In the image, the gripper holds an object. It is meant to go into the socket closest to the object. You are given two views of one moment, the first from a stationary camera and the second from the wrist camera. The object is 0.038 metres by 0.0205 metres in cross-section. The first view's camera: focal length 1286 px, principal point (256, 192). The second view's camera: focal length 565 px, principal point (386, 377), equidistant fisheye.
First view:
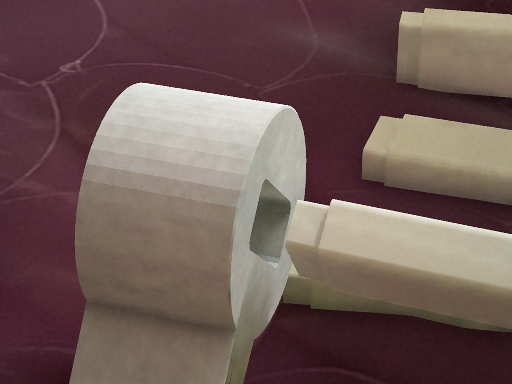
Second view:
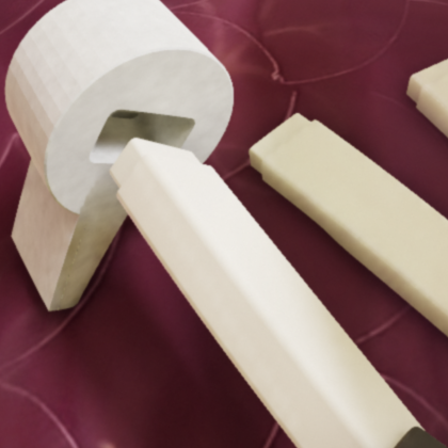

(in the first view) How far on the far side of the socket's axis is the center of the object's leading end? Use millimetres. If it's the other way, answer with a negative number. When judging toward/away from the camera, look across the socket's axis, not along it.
-0.3
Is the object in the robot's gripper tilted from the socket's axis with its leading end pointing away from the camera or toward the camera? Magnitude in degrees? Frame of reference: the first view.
Toward, 2°
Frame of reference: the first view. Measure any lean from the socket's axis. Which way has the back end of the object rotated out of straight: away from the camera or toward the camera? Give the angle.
Away from the camera, 2°
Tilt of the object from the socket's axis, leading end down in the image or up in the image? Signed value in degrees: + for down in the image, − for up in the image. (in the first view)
-1
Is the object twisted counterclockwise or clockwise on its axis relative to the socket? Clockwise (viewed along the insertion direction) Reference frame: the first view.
Clockwise
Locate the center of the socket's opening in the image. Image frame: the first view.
(271, 224)
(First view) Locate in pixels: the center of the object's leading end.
(298, 239)
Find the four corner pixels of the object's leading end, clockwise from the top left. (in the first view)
(297, 197), (312, 233), (300, 278), (284, 245)
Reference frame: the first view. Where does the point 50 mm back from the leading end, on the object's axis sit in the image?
(451, 270)
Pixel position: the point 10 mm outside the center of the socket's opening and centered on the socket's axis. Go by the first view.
(300, 230)
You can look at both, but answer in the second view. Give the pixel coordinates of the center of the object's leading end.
(152, 162)
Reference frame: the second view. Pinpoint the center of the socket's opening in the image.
(143, 139)
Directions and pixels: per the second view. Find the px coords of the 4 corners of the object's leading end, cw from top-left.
(132, 136), (194, 152), (170, 184), (107, 173)
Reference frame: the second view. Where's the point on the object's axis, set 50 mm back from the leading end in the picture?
(224, 259)
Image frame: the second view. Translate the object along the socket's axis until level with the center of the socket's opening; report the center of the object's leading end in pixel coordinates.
(140, 145)
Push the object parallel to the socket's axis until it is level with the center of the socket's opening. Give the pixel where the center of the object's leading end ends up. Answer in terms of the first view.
(269, 233)
